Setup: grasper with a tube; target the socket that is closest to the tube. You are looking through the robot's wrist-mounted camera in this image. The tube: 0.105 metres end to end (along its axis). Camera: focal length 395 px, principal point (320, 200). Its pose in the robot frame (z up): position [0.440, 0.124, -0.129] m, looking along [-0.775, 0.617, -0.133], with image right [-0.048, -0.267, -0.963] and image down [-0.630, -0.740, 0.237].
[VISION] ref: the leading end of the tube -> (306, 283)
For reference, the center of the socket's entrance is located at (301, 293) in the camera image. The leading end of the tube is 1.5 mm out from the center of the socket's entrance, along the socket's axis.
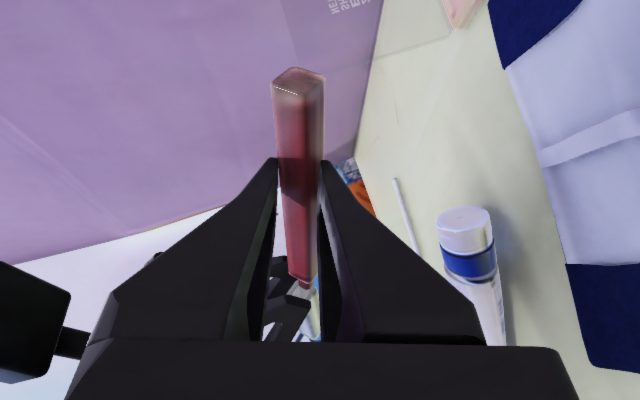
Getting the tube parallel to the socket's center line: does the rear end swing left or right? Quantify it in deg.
Left, 7°
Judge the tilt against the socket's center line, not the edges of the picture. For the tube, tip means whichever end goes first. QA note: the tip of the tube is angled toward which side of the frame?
Left
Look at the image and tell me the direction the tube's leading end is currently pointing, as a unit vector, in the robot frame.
[-1.00, -0.05, 0.07]
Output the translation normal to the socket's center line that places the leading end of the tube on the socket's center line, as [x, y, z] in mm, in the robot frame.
[-0.1, -3.4, 3.6]
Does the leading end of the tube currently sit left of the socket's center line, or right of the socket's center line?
Right
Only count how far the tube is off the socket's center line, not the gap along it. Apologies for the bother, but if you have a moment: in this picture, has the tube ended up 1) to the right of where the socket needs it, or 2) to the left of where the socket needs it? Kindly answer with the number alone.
1
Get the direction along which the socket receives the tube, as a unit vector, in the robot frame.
[-1.00, -0.03, -0.06]
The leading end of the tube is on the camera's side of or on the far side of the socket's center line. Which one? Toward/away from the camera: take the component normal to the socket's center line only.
Far side
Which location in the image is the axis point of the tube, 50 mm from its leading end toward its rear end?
(303, 213)
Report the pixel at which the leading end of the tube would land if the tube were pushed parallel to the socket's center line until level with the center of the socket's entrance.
(306, 284)
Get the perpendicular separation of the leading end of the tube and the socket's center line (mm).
5 mm
